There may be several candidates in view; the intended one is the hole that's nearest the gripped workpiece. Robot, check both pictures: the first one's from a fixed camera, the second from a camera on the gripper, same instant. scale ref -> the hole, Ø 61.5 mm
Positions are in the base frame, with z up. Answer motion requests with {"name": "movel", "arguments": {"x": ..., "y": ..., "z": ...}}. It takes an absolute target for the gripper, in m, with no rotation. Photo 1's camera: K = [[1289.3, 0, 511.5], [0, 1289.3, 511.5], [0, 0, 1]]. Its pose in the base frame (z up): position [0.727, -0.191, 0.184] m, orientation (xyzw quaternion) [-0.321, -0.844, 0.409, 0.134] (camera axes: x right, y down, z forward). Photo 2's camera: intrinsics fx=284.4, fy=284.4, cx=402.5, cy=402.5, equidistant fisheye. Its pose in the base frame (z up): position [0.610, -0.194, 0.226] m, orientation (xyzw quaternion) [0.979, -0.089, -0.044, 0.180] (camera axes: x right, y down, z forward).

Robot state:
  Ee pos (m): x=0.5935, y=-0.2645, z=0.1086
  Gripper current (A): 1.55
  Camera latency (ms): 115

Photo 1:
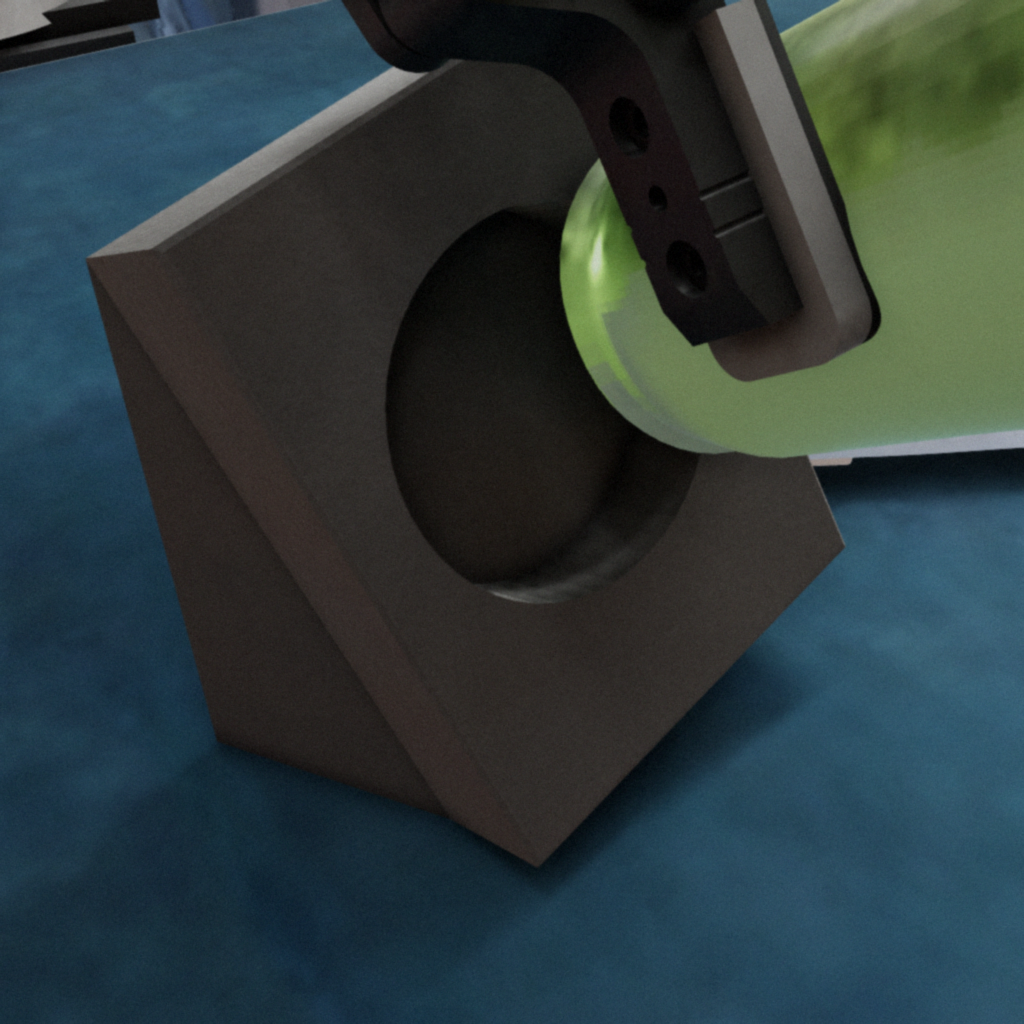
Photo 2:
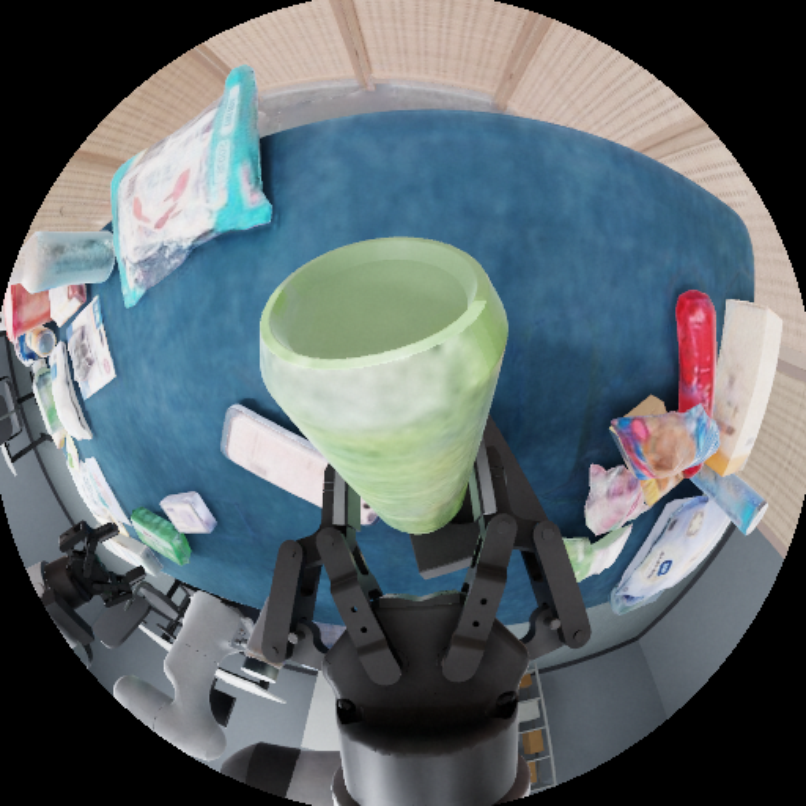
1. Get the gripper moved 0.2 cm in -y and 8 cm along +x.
{"name": "movel", "arguments": {"x": 0.6735, "y": -0.2665, "z": 0.1086}}
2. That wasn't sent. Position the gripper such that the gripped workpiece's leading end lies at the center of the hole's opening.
{"name": "movel", "arguments": {"x": 0.6213, "y": -0.2675, "z": 0.0977}}
